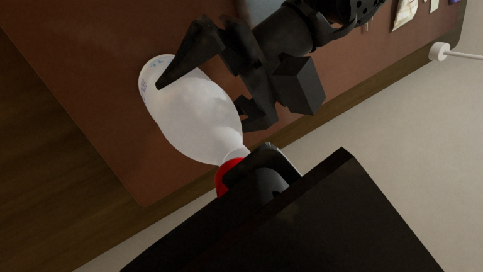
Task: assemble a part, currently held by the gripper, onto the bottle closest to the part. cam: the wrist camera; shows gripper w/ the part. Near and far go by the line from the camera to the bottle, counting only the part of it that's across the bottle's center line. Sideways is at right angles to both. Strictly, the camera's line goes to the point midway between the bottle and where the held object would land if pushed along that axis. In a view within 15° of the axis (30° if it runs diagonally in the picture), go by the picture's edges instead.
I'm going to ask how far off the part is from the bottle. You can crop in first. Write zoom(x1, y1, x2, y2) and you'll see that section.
zoom(170, 130, 270, 230)
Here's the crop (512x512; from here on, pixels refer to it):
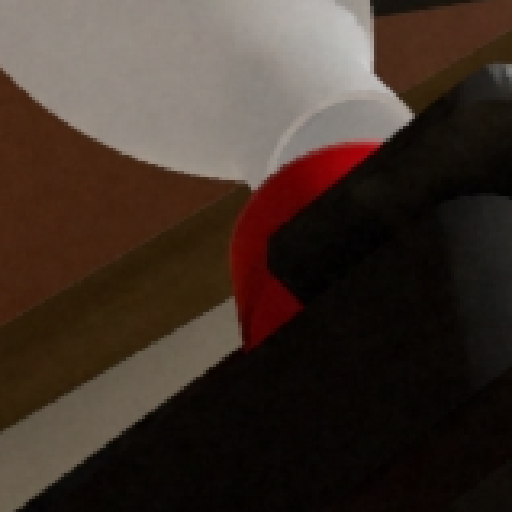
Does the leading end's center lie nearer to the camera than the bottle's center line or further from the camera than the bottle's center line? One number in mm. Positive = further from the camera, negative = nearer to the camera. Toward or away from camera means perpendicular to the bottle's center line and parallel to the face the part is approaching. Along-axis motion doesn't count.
-8
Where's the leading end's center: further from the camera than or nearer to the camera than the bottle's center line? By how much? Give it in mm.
nearer, 8 mm
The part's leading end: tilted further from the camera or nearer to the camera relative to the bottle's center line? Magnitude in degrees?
further, 9.6°
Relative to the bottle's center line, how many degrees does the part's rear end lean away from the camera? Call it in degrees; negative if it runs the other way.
-9.6
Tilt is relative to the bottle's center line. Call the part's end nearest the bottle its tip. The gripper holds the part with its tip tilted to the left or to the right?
The tip is tilted to the right.
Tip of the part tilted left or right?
Right
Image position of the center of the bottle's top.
x=345, y=168
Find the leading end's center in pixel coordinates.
x=353, y=246
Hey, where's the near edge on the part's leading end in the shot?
x=286, y=161
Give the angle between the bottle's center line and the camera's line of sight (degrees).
41.0°
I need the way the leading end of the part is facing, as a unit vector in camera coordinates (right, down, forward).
[-0.17, -0.44, 0.88]
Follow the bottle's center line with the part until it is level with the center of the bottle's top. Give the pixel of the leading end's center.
x=286, y=163
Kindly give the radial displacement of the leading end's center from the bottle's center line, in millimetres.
10 mm
